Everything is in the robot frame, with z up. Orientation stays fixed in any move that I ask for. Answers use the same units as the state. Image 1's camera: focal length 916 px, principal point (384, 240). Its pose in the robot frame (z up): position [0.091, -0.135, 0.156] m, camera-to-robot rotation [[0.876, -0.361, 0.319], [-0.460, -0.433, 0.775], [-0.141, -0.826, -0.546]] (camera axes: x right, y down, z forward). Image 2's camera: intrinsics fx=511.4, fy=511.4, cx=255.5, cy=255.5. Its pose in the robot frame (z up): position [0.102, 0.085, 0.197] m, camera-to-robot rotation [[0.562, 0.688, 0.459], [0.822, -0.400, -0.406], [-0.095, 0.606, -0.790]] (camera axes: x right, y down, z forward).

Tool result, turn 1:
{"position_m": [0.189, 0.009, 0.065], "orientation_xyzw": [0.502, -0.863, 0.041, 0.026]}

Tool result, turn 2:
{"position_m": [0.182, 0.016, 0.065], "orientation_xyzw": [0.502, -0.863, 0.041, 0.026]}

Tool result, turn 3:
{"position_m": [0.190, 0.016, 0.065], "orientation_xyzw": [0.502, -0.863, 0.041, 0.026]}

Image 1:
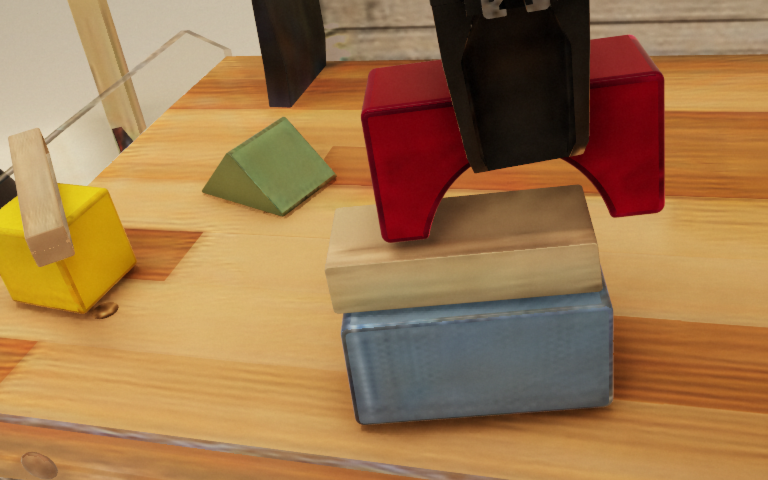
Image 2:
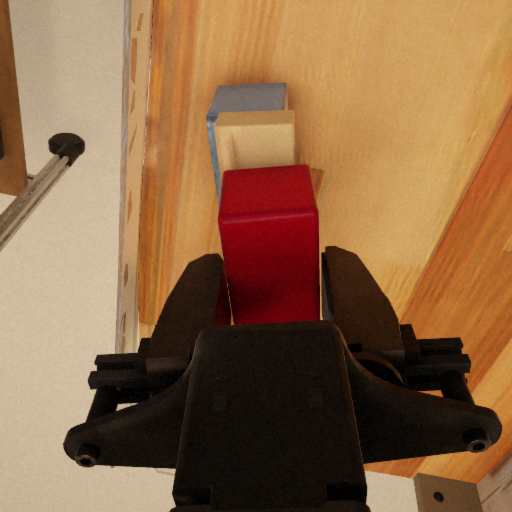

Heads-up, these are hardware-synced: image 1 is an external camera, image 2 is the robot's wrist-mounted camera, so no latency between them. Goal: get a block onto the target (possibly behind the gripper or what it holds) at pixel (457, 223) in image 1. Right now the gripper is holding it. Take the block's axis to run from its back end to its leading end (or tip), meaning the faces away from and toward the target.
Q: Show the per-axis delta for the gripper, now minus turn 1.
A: [0.001, 0.007, 0.000]
